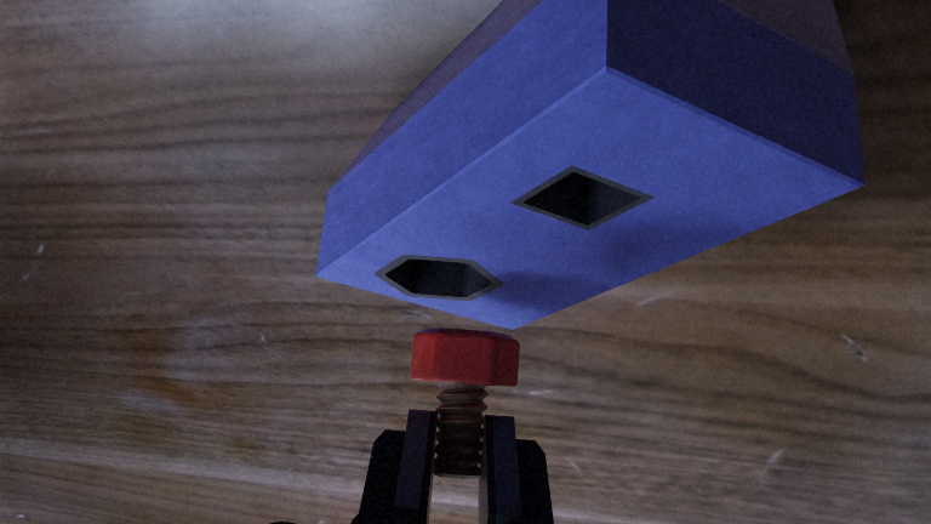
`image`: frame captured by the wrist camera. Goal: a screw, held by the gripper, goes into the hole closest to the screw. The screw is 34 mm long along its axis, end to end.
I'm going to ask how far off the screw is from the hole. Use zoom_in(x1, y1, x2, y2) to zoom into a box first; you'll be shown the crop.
zoom_in(320, 204, 640, 524)
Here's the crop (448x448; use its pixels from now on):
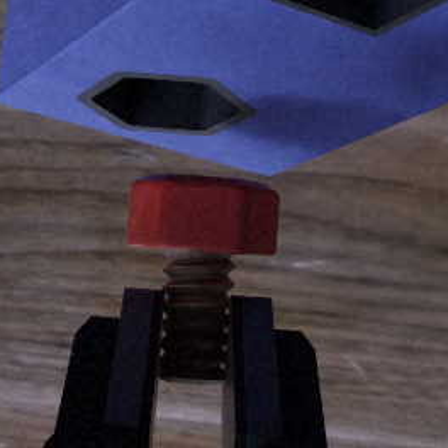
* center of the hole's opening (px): (166, 105)
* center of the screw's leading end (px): (206, 179)
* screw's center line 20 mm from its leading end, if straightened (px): (197, 295)
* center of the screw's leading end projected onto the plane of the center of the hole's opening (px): (212, 101)
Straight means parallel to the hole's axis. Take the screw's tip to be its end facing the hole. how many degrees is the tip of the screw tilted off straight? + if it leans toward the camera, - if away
+14°
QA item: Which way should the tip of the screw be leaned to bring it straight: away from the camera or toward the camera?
The tip should be leaned 14° away from the camera.
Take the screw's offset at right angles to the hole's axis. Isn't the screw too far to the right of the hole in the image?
Yes
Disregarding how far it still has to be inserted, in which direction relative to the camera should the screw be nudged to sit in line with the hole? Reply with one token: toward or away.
away
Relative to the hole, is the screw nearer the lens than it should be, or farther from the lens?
Nearer
